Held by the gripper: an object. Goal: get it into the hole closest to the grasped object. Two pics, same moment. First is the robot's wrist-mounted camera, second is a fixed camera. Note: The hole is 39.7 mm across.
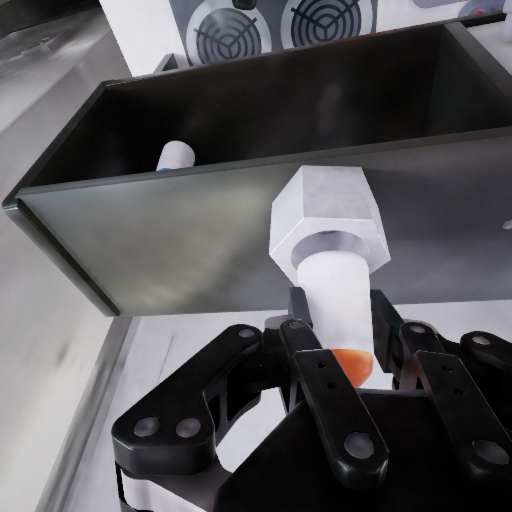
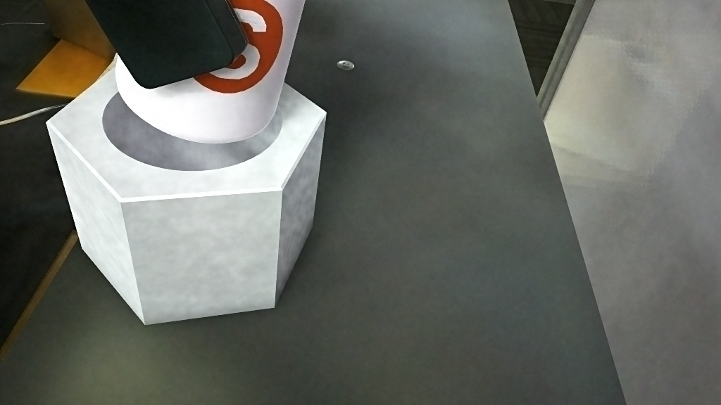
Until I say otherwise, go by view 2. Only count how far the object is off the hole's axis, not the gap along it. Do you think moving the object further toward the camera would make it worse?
No
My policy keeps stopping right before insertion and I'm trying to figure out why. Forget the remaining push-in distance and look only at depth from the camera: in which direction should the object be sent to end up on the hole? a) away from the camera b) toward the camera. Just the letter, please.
b
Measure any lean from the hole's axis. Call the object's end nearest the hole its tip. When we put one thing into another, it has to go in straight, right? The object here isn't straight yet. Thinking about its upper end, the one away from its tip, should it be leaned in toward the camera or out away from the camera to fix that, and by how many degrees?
Out away from the camera, 4 degrees.
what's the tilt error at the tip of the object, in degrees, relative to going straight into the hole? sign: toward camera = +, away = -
-4°
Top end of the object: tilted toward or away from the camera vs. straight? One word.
toward
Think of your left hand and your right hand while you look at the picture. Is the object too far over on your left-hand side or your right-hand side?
It's too far over on the right-hand side.
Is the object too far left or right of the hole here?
right
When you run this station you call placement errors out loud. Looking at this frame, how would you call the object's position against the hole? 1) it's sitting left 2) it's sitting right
2
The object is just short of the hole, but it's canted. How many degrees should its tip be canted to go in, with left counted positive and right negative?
-13°
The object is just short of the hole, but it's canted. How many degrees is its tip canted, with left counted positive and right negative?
+13°
